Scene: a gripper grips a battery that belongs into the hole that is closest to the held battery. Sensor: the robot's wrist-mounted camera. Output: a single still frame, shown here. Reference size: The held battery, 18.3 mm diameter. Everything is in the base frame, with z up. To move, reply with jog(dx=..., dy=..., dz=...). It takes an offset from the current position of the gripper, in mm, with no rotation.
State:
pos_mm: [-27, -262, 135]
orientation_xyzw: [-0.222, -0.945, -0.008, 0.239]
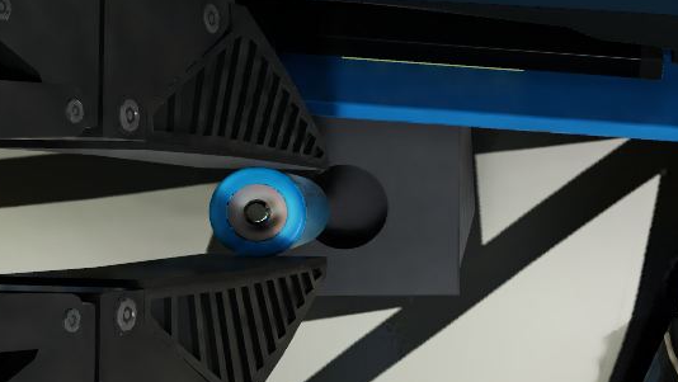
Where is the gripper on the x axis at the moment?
-27
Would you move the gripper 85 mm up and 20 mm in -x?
jog(dx=-20, dy=0, dz=85)
